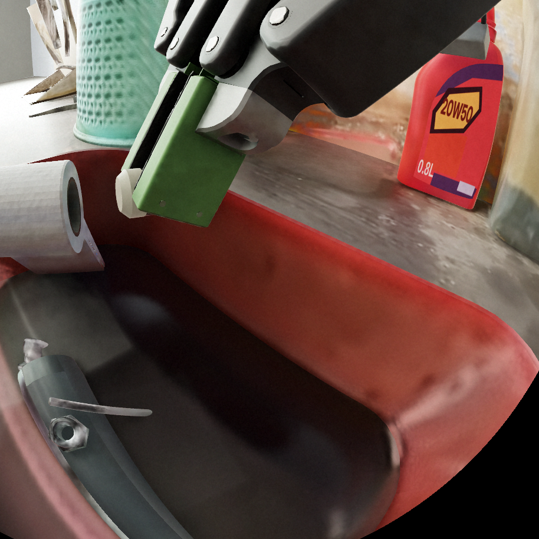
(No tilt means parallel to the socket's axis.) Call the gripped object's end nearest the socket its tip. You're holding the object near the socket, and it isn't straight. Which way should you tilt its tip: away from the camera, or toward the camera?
away
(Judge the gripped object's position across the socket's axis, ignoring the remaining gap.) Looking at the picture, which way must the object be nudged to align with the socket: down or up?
Down
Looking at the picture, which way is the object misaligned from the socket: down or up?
Up
